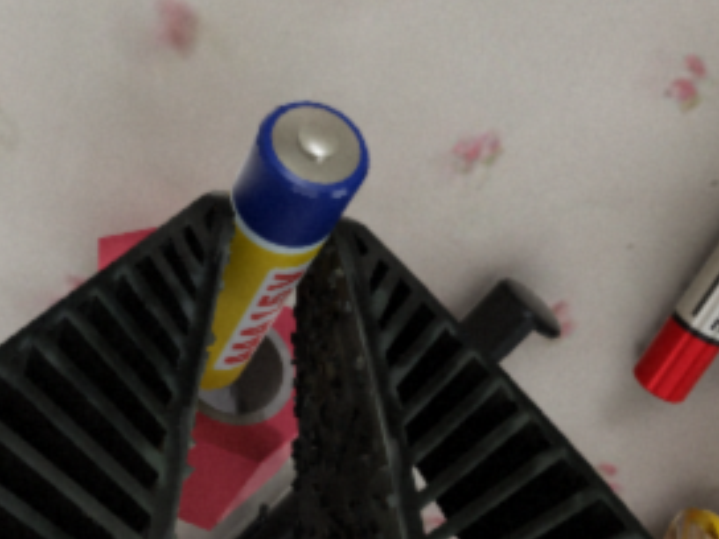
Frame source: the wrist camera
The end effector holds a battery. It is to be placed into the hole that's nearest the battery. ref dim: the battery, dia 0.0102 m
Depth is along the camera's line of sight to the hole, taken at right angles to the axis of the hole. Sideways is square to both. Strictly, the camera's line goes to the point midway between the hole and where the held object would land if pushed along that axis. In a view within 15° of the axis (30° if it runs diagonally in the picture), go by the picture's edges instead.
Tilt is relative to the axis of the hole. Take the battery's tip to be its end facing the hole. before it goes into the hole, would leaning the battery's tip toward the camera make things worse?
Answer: no
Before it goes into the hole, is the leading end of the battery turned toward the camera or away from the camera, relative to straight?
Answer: away
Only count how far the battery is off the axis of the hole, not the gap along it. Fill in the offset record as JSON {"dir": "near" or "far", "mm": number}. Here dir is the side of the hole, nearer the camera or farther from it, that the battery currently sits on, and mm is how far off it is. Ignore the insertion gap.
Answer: {"dir": "near", "mm": 2.1}
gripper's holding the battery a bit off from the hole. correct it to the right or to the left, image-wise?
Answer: to the right
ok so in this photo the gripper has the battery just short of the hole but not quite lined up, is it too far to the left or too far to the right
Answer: too far to the left
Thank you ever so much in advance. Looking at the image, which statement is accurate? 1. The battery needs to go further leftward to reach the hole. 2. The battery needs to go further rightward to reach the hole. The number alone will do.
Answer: 2
